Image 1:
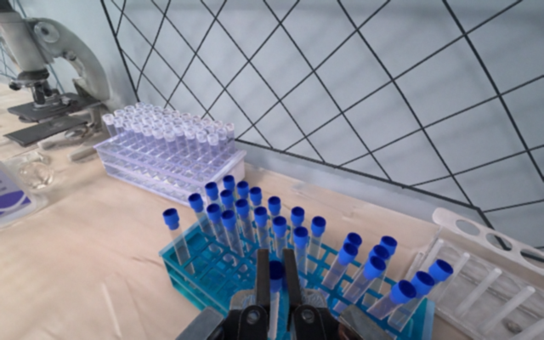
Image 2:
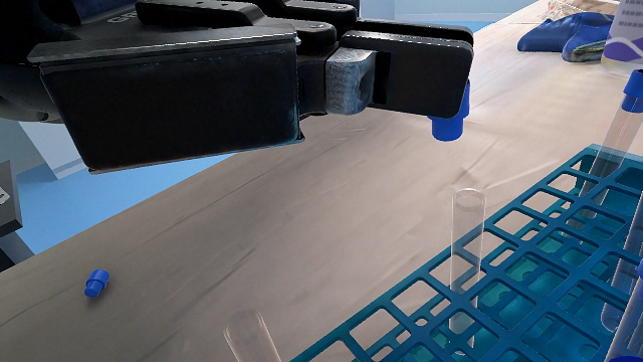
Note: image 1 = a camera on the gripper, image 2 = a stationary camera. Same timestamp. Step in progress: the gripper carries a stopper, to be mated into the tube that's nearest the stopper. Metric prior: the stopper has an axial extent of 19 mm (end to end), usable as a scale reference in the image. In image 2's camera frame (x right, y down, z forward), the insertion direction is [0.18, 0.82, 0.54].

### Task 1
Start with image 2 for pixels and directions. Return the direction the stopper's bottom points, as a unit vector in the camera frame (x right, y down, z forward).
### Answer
[0.18, 0.82, 0.55]

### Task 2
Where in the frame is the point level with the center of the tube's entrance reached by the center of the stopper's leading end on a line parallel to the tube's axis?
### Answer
x=446, y=197

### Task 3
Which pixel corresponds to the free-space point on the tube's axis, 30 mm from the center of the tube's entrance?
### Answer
x=472, y=125

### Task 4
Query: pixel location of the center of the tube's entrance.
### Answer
x=469, y=197

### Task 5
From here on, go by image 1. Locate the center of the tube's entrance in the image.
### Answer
x=271, y=294

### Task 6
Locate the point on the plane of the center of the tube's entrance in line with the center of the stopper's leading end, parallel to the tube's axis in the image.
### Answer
x=272, y=305

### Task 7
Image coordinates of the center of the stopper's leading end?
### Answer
x=273, y=286

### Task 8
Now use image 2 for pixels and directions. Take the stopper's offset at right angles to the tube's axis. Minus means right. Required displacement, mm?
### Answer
-7.9 mm

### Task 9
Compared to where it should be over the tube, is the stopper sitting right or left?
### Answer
left

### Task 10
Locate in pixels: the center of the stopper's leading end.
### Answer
x=447, y=135

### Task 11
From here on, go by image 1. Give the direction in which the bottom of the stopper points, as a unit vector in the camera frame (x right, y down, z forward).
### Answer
[-0.03, 0.81, 0.58]

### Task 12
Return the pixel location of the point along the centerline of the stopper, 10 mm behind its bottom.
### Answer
x=274, y=277

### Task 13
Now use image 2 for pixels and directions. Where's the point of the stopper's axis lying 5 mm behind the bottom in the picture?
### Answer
x=447, y=121
